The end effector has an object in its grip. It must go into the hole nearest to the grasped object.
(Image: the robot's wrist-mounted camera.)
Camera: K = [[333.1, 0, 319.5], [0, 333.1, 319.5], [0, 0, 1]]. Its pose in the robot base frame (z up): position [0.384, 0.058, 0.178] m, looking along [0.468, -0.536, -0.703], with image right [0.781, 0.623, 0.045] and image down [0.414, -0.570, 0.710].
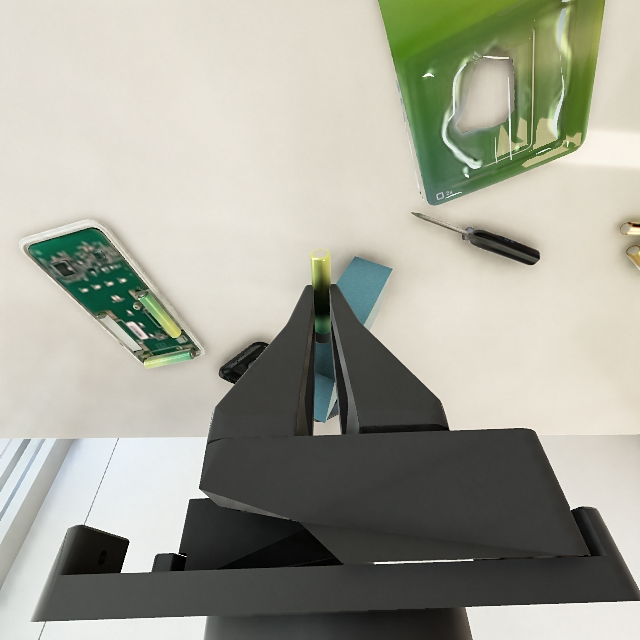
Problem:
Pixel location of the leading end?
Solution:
[322, 329]

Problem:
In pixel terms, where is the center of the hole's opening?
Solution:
[321, 335]

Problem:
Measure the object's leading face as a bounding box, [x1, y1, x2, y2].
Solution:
[314, 324, 331, 336]

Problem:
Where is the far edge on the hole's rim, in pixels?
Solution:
[322, 328]

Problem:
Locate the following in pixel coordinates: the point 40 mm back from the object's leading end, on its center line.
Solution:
[320, 256]

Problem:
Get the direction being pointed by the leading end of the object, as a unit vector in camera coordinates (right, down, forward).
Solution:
[0.03, 0.72, 0.70]

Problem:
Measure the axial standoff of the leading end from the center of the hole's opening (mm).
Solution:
6.6 mm

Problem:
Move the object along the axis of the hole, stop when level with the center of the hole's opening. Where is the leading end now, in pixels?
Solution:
[321, 339]

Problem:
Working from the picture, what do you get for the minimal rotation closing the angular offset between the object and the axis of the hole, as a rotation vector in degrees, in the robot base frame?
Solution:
[1, 1, -8]

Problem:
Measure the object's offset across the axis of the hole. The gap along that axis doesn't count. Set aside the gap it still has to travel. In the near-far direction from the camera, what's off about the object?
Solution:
It's too near the camera.

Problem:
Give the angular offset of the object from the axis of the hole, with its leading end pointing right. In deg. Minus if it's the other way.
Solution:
8

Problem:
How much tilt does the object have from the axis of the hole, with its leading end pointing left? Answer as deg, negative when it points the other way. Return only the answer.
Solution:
-8

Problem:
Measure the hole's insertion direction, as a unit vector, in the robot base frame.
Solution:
[0.54, -0.84, 0.00]

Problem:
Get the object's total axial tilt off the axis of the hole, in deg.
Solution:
8 degrees
